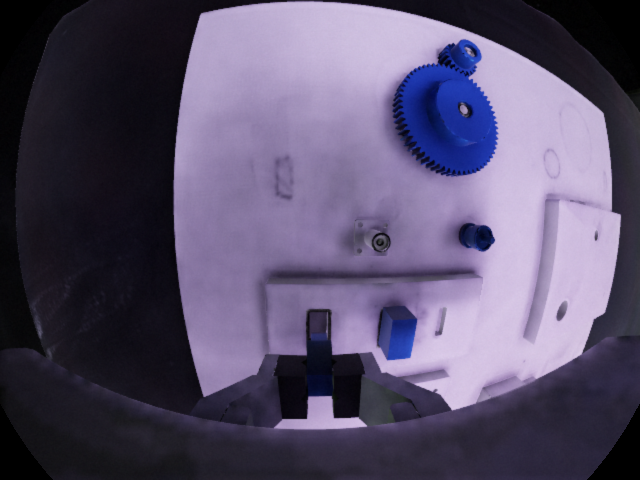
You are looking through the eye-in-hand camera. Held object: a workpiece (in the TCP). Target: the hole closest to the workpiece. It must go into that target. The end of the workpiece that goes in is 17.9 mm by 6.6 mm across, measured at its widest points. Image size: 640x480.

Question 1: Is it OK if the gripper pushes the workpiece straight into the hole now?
No. Tilt the workpiece's back end 4 degrees away from the camera, pivoting on its leading end. Roll it 3 degrees clockwise, as seen from its back end. Then guide it straight in.
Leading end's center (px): [319, 350]
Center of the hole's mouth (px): [318, 331]
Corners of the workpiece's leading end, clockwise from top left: [311, 332], [326, 331], [327, 367], [313, 367]
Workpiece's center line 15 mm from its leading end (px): [320, 369]
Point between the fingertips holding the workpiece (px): [319, 369]
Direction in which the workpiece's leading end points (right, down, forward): [-0.02, -0.07, 1.00]
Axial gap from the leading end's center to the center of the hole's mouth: 16.5 mm
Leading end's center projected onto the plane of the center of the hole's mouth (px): [318, 332]
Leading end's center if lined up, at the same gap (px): [320, 349]
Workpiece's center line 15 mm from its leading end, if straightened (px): [321, 371]
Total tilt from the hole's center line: 4 degrees
